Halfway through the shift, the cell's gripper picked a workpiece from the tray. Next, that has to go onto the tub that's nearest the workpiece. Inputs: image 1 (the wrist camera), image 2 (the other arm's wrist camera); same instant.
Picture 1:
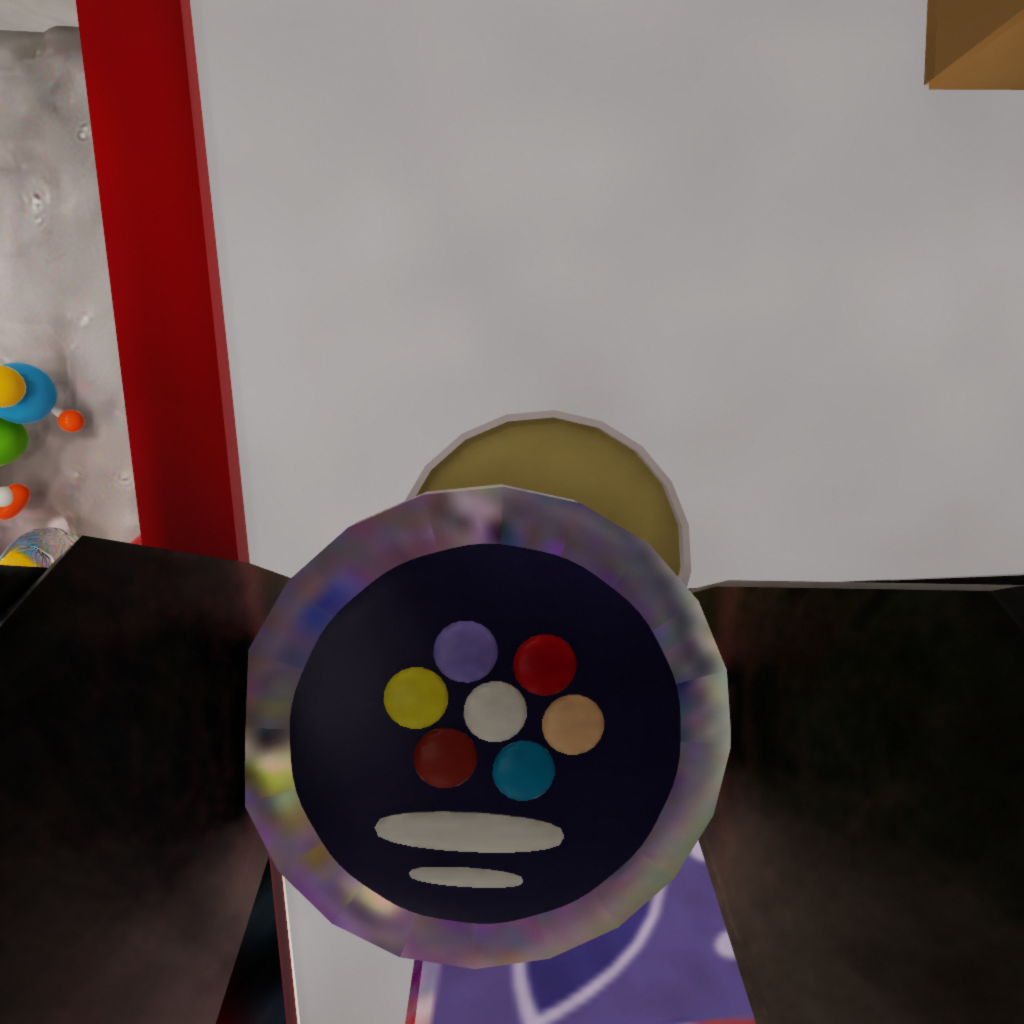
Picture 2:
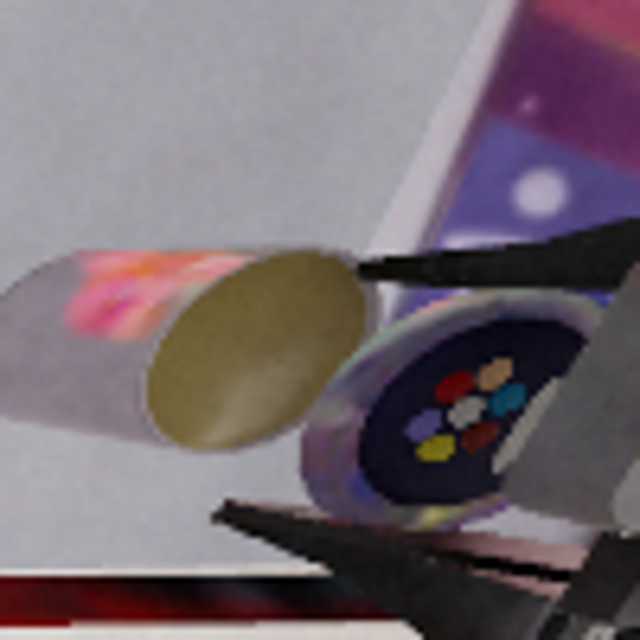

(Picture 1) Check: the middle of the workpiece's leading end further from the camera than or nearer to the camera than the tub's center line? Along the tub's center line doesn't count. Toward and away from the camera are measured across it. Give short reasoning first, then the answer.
Picture 1: leading end at (487, 715), tub at (543, 562)
Picture 2: leading end at (444, 411), tub at (259, 353)
Let g be the gap along the axis, d the offset away from picture 1's camera, and s the offset to the right in picture 1
s ≈ -11.0 mm
In picture 1 it looks 11.2 mm out along the axis: 0.23 g + 0.94 d + 0.25 s = 11.2
In picture 2 it looks 27.7 mm out along the axis: 0.72 g + 0.66 d - 0.2 s = 27.7
Solving: g = 28.1 mm, d = 8.0 mm
Final answer: Further
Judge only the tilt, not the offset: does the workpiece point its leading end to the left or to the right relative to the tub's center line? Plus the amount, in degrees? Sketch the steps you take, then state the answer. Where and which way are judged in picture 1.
Leading end at (487, 715)
10 mm back along its center line: (490, 760)
If it were straight, that would be at (490, 764)
The difference has a component of 1.1 px to the right
At about 11.36 px/mm, that's 1.1 / 11.36 = 0.1 mm
Its back end leans asin(0.1 / 10) = 1° that way, so its leading end points to the left
Final answer: 1° left
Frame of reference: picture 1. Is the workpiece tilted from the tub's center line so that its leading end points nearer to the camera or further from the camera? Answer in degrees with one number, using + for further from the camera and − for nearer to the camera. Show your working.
If it were straight, the workpiece would be seen about 25° from end-on
It's seen about 23° from end-on
Its back end leans 25 - 23 = 2° nearer to the camera, so its leading end points further from the camera
Final answer: 2
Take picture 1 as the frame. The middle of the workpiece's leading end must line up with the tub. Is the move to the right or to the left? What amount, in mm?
11.0 mm right
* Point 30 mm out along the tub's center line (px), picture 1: (576, 623)
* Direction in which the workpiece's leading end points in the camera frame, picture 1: [-0.06, -0.09, 0.99]
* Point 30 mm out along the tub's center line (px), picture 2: (424, 365)
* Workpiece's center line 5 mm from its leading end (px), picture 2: (473, 414)
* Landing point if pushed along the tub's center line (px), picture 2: (289, 396)
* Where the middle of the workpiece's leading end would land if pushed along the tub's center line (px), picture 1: (483, 631)
